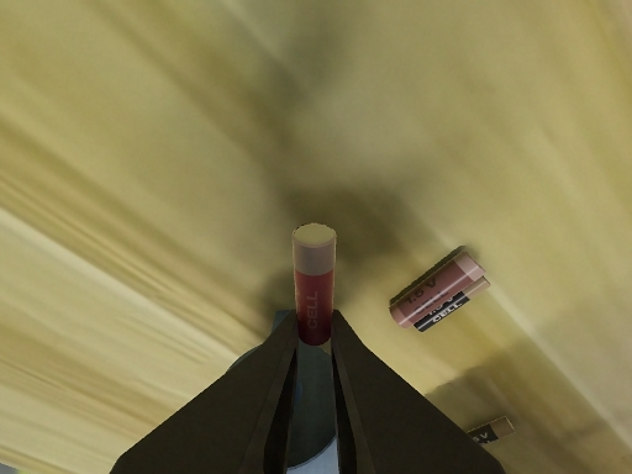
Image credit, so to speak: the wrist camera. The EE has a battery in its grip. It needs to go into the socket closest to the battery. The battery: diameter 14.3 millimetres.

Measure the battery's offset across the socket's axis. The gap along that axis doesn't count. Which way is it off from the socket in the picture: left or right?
Right
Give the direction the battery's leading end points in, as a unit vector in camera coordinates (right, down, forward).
[0.00, 0.84, 0.54]
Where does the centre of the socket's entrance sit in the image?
[281, 390]
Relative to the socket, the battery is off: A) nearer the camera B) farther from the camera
B
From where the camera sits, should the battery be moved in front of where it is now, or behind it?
in front
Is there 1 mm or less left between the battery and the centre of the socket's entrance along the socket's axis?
No
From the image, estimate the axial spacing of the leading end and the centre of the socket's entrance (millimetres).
19 mm
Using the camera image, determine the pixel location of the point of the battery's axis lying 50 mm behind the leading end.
[314, 234]
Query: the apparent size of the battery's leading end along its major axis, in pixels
33 px
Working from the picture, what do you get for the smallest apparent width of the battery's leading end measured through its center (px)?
27 px
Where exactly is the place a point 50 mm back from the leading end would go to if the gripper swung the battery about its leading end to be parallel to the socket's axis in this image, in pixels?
[313, 226]
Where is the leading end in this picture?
[314, 333]
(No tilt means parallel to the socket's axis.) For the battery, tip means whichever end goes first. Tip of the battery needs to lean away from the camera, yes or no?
No
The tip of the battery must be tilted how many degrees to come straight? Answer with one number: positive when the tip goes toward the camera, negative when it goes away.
+6°
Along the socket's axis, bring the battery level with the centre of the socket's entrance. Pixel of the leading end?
[314, 363]
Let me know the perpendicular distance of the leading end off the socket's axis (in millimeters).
19 mm
